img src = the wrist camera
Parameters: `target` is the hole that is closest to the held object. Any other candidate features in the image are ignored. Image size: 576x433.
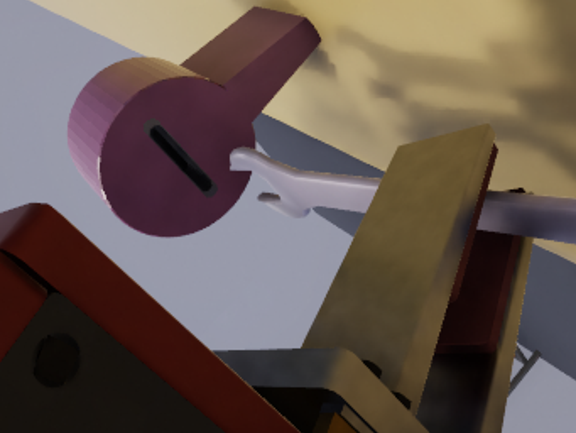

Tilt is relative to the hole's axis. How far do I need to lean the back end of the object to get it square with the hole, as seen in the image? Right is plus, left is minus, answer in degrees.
-4.4°

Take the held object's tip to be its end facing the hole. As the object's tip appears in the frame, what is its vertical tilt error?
Tip tilted down

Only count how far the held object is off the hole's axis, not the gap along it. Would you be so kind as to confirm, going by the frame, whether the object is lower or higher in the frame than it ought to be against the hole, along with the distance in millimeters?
Lower, 6 mm

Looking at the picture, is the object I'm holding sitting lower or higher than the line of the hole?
lower

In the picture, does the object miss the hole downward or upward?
It misses downward in the picture.

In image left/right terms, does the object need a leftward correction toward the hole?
Yes

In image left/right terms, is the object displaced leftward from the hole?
No

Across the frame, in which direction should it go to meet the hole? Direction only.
left
